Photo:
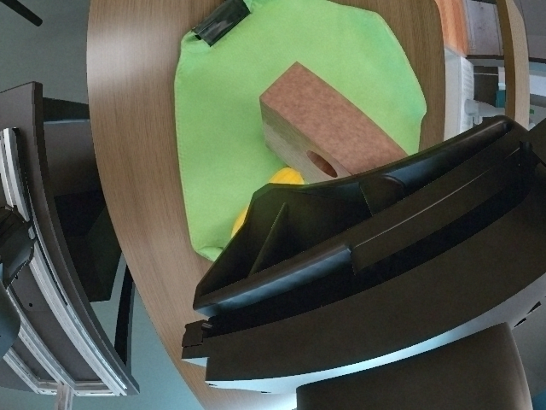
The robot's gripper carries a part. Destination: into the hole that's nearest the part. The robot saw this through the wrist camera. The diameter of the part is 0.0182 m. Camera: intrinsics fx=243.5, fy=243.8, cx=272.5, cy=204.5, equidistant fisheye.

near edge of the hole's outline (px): [325, 160]
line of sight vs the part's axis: 83°
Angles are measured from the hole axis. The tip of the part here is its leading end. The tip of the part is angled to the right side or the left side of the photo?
It is angled to the right side.
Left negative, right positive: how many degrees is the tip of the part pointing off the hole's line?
3°
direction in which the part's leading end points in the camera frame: [0.69, -0.72, -0.06]
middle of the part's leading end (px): [299, 171]
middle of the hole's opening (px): [321, 164]
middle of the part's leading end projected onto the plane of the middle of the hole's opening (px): [309, 160]
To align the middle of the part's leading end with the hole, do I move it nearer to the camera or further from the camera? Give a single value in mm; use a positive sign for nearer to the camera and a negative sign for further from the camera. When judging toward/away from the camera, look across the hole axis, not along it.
12
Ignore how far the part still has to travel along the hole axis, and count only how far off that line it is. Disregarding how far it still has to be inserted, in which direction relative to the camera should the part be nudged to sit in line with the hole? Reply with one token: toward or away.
toward
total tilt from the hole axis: 5°
